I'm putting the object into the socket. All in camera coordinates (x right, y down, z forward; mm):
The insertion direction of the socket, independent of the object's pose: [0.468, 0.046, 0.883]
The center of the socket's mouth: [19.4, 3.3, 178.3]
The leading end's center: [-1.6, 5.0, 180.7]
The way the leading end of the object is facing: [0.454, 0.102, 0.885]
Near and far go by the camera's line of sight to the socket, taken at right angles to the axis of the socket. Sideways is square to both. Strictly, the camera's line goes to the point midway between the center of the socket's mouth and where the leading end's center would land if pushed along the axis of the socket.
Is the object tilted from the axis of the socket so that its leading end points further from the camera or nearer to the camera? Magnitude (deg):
1 degree further
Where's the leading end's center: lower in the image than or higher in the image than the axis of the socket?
Lower
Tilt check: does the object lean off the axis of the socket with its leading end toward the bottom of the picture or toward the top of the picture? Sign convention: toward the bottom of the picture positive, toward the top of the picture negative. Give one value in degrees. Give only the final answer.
3
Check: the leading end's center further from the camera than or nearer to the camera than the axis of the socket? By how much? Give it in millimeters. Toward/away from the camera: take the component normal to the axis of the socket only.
19.6 mm further
